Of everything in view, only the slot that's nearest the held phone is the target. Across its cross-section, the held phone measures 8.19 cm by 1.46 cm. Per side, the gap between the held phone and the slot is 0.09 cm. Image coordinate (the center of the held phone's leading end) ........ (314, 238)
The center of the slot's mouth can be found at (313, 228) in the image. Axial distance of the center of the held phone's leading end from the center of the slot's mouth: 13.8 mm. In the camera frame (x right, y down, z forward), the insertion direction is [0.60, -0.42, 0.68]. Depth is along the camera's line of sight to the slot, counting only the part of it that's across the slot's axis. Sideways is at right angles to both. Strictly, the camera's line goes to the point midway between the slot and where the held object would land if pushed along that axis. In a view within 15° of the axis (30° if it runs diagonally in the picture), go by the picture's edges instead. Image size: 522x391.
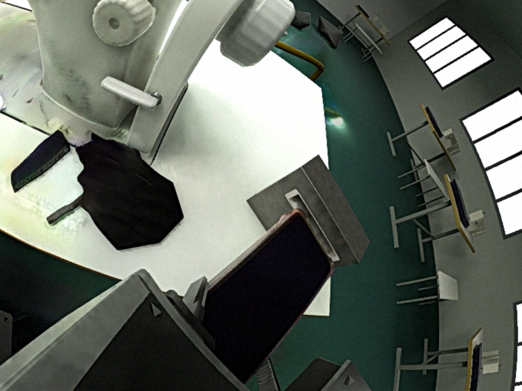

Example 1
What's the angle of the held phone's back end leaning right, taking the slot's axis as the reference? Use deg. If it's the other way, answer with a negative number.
-0.2
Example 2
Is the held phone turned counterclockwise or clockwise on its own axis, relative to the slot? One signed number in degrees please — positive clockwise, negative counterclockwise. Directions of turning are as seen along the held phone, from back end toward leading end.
1.4
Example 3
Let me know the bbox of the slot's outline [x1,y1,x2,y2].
[288, 193, 336, 258]
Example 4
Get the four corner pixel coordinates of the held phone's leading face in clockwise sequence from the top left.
(292, 212), (302, 208), (335, 263), (324, 265)
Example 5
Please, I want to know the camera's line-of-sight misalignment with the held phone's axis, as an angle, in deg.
45.2°
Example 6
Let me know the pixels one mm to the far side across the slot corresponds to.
0.7
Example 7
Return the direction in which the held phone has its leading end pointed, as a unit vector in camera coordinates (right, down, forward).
[0.60, -0.42, 0.67]
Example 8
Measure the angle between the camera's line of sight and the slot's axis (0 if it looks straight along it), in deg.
43.3°
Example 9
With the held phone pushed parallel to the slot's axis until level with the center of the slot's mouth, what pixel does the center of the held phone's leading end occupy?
(320, 231)
